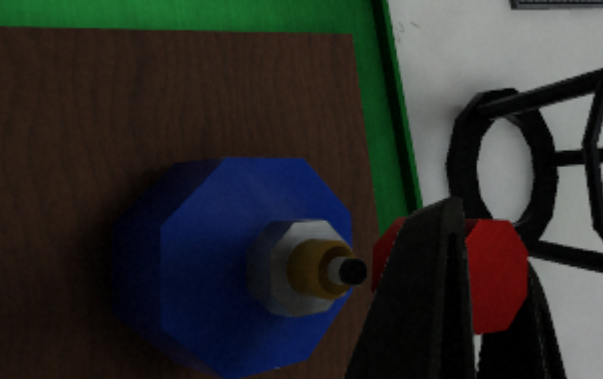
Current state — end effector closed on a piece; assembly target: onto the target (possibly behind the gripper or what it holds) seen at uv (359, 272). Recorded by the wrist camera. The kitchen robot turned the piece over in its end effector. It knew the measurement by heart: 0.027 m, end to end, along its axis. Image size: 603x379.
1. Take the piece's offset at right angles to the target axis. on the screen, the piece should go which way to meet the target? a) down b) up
a

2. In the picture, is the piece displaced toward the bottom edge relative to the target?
No

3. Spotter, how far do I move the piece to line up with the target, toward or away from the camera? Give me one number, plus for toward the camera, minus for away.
+2 mm

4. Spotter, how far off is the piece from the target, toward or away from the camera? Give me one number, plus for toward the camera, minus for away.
-2 mm
